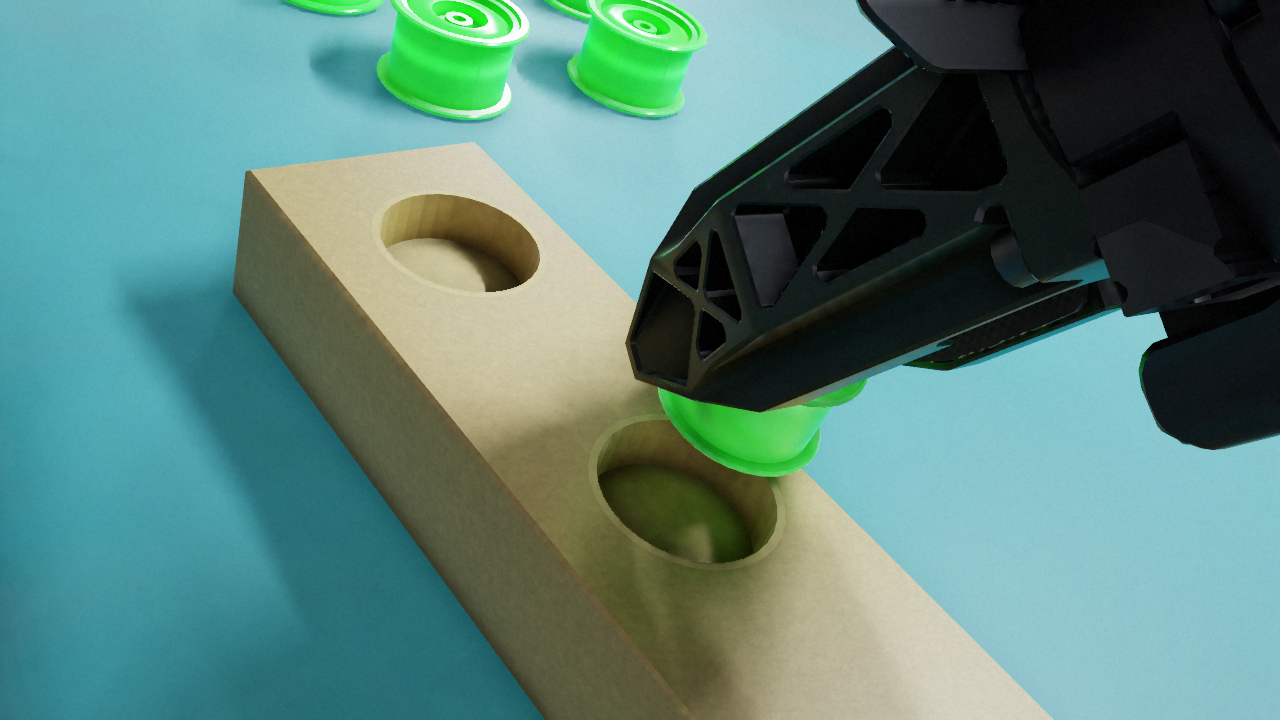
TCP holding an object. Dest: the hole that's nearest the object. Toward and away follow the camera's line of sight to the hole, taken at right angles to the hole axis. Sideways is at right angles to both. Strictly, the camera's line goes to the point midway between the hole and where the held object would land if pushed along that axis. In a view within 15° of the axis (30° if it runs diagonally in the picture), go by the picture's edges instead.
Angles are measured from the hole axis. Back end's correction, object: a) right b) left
b
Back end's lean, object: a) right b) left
a
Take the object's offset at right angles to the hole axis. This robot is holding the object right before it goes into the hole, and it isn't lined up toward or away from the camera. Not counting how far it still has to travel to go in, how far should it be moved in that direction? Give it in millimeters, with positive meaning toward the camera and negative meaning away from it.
+14.5 mm
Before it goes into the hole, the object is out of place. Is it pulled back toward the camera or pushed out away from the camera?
Pushed out
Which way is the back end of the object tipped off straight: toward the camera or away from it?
The back end is tipped toward the camera.
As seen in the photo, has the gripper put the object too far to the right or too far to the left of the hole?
It has put it too far to the right.
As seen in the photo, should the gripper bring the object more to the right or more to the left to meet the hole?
It should bring it more to the left.
